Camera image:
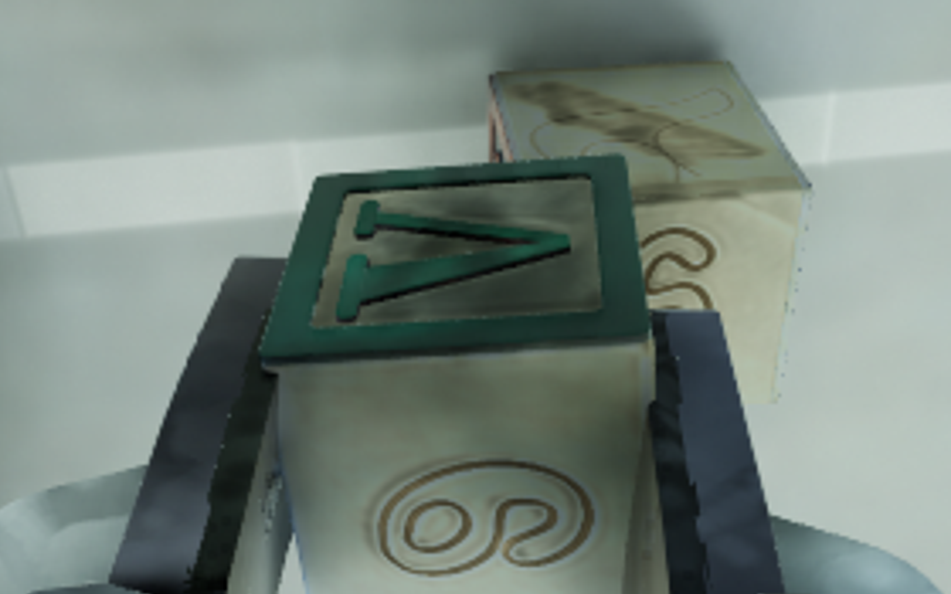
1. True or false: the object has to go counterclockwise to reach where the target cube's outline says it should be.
False.
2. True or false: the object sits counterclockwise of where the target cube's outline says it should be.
True.
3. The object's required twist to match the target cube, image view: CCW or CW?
CW
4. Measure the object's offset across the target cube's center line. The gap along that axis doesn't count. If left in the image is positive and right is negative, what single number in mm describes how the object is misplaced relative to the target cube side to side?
+17.5 mm
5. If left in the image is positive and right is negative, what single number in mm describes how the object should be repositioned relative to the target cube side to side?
-17.5 mm
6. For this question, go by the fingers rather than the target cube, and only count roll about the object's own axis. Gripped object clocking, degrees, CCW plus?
+5.6°
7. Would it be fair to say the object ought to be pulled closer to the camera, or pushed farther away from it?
pushed
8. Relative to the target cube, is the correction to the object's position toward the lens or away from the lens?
Away from the lens
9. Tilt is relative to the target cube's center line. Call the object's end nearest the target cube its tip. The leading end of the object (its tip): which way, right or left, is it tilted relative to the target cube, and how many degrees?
Right, 7.2°
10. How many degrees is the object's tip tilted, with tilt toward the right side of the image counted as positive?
7.2°
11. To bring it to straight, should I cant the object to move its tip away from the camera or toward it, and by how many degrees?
Tip toward the camera, 7.7°
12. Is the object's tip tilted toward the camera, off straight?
No.
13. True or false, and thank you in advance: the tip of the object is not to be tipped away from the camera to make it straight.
True
